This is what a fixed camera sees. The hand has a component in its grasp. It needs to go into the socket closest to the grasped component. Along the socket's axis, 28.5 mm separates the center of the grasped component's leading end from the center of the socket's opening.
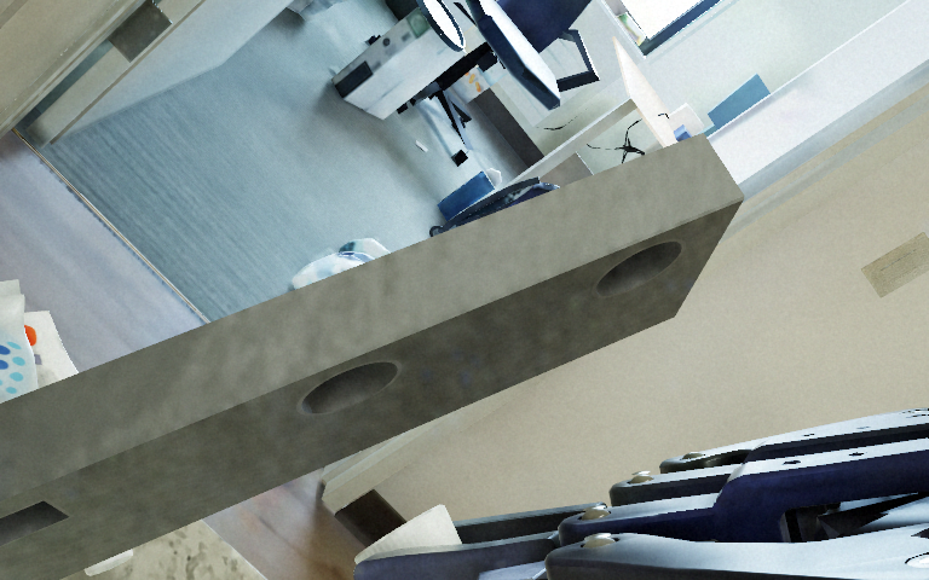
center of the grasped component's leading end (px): [398, 530]
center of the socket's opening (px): [350, 388]
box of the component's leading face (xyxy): [352, 502, 442, 558]
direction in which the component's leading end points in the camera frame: [-0.52, -0.83, 0.22]
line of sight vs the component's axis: 87 degrees
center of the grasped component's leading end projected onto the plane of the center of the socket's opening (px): [341, 395]
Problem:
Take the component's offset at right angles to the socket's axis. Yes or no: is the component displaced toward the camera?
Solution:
No
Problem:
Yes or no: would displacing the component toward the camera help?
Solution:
Yes
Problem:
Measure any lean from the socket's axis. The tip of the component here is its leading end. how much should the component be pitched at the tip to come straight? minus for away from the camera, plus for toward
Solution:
-8°
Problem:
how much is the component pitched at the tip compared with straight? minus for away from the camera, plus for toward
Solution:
+8°
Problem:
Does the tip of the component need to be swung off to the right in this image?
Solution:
Yes.
